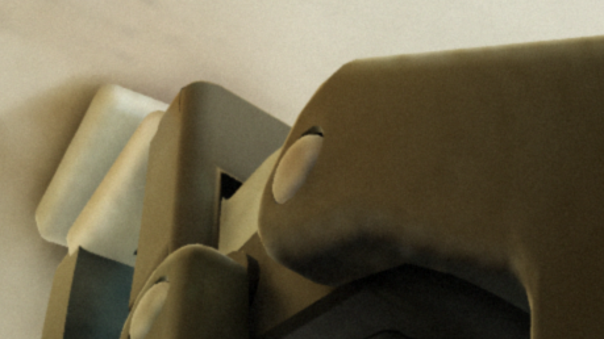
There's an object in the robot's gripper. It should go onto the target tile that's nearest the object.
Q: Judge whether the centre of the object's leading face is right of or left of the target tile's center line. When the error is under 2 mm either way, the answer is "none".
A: right
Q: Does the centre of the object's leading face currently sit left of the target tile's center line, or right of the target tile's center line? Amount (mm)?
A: 3.1 mm right
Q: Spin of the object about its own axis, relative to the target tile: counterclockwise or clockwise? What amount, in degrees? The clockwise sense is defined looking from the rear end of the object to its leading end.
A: 3° clockwise
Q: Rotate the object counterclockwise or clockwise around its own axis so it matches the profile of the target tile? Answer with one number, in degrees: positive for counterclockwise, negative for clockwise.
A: 3
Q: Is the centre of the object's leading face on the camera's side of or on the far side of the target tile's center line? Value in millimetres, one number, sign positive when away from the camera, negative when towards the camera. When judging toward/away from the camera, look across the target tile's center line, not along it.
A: -2.5
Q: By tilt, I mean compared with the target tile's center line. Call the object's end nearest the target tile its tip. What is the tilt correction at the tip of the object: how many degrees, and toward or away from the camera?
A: 6° away from the camera
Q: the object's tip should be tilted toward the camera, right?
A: no
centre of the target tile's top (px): [149, 196]
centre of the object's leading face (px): [183, 203]
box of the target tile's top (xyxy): [34, 96, 262, 286]
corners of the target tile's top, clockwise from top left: [109, 96], [262, 153], [184, 286], [34, 240]
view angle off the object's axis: 40°
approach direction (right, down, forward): [-0.28, -0.54, 0.79]
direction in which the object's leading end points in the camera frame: [-0.24, -0.64, 0.73]
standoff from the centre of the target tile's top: 7.5 mm
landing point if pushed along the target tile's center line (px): [168, 168]
